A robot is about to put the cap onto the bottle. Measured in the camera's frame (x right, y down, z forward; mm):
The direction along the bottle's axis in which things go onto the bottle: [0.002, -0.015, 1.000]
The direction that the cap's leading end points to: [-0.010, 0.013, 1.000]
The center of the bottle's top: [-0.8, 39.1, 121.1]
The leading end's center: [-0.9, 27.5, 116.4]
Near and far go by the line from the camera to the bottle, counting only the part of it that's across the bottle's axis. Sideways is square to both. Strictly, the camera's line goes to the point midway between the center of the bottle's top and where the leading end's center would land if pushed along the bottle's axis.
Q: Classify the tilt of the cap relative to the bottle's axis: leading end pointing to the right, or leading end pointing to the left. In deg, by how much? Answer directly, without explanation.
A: left, 0.6°
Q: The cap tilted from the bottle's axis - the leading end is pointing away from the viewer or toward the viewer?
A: away
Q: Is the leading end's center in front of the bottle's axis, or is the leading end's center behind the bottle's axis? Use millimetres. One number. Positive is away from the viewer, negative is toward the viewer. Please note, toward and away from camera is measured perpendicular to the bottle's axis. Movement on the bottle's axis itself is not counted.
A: -12
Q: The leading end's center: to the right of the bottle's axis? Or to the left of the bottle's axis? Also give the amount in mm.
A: 0 mm
